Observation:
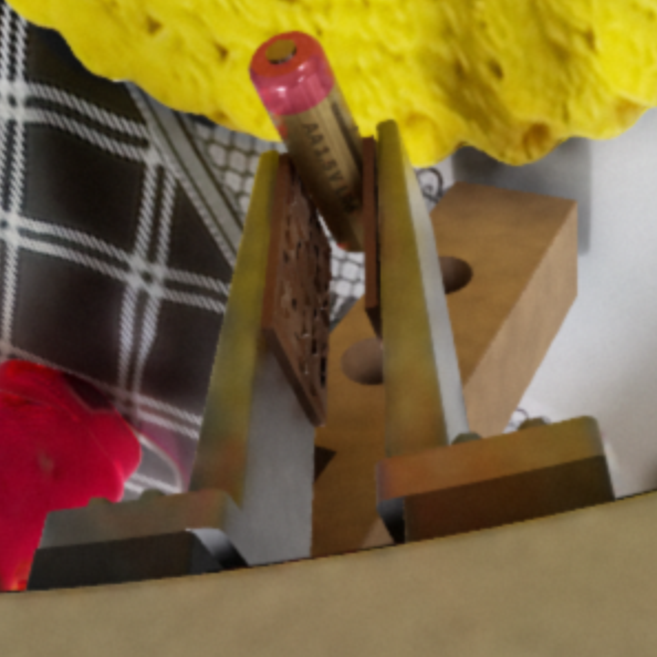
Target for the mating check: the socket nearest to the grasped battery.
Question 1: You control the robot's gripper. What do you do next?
Tilt the grasped battery's back end 12° right and 17° farther from the camera, pivoting on its leading end. Move the grasped battery 0.2 cm left. Then guide it straight in.
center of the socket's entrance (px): (376, 360)
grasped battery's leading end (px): (365, 228)
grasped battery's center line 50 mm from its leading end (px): (280, 49)
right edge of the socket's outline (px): (412, 354)
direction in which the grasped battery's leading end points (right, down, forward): [0.29, 0.64, 0.71]
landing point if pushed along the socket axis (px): (384, 359)
